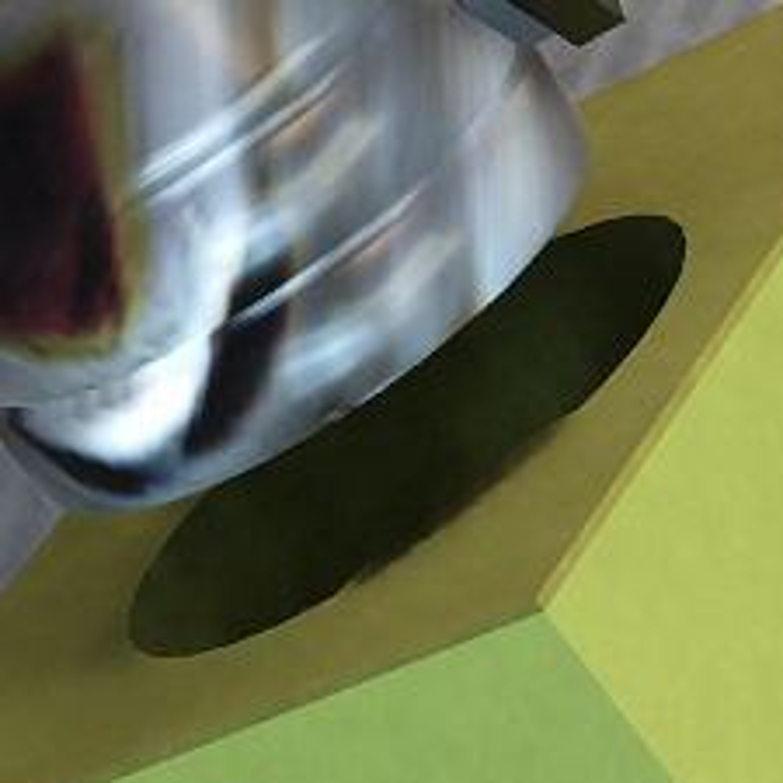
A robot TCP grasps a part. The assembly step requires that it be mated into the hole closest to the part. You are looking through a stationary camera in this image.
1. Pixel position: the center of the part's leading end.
(319, 317)
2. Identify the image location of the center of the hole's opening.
(403, 431)
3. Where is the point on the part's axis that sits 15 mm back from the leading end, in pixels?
(191, 132)
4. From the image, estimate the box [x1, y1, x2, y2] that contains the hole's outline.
[127, 215, 683, 657]
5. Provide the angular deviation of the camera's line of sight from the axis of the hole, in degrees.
74
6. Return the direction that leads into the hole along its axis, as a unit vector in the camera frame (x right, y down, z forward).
[0.57, 0.75, 0.32]
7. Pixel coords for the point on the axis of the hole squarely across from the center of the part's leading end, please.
(319, 321)
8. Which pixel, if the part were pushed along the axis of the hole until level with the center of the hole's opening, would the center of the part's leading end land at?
(403, 427)
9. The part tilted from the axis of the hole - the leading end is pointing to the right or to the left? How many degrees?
3 deg left
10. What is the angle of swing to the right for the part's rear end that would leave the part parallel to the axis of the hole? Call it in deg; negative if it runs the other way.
-3
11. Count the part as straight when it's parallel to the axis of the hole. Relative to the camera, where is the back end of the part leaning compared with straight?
Toward the camera
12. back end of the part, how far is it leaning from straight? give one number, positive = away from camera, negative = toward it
-3°
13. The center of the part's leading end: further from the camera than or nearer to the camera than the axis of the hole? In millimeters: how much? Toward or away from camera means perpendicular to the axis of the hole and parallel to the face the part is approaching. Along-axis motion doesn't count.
0.8 mm further
